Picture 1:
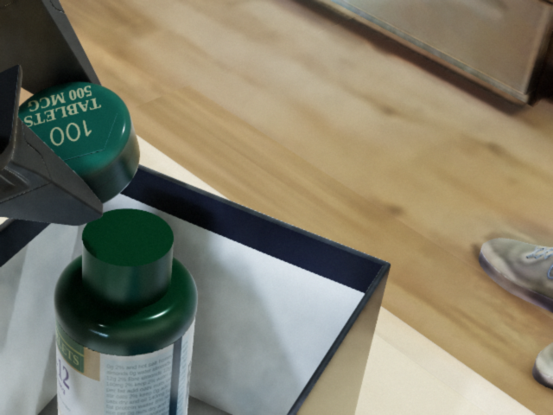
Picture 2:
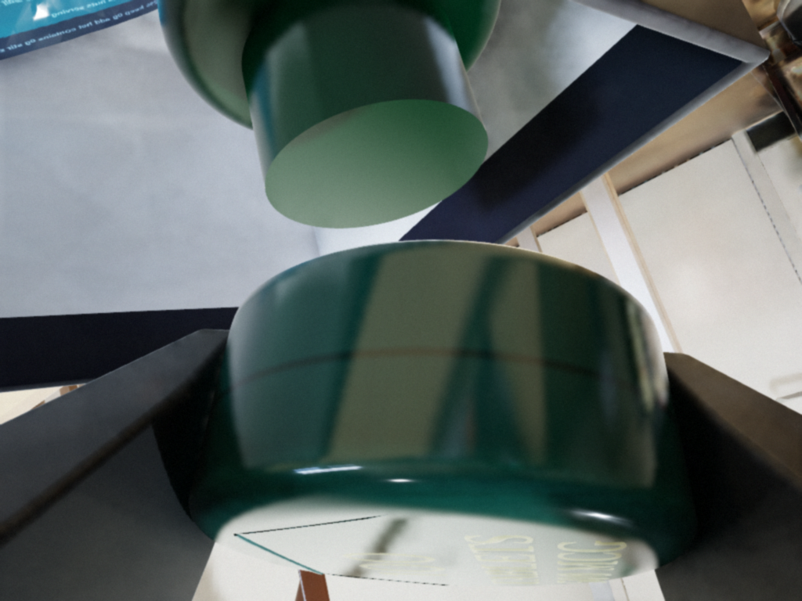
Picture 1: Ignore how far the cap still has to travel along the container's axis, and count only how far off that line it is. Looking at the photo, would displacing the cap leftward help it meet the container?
No

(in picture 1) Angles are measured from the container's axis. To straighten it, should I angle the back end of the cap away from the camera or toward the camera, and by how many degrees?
Away from the camera, 16 degrees

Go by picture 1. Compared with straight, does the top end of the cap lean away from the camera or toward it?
toward

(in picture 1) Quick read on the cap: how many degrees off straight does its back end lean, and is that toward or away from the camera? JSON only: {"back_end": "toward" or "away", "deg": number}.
{"back_end": "toward", "deg": 16}

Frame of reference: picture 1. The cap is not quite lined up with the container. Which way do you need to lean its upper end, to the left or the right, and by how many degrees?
To the right, 13°

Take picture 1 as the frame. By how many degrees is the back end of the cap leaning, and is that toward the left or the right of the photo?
13°, toward the left.

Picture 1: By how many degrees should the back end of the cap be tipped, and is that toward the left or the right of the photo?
13°, toward the right.
